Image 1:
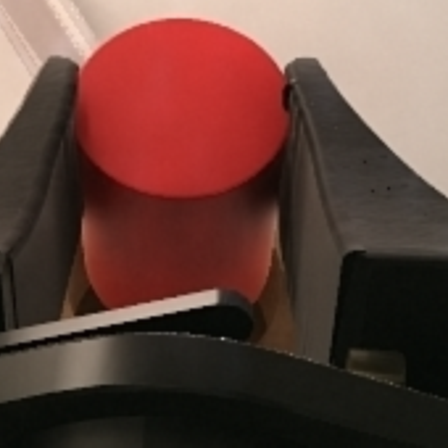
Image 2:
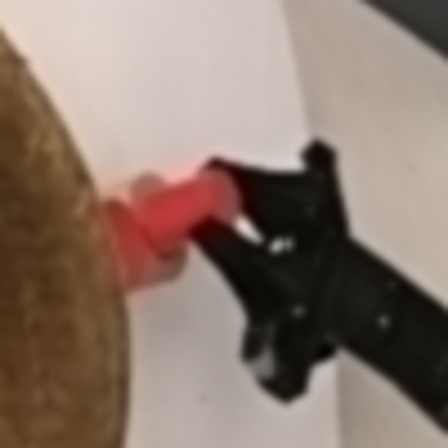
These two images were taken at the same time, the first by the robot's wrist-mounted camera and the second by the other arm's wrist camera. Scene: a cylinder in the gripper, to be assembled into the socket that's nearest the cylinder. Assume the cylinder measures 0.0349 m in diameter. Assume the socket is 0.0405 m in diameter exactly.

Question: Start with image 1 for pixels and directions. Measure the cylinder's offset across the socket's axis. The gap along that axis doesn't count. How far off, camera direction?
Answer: 3.6 mm too far from the camera.
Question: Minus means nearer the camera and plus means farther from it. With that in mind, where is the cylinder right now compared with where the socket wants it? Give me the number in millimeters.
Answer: +3.6 mm
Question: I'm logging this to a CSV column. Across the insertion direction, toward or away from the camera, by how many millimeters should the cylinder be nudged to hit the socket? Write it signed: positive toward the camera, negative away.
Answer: 3.6
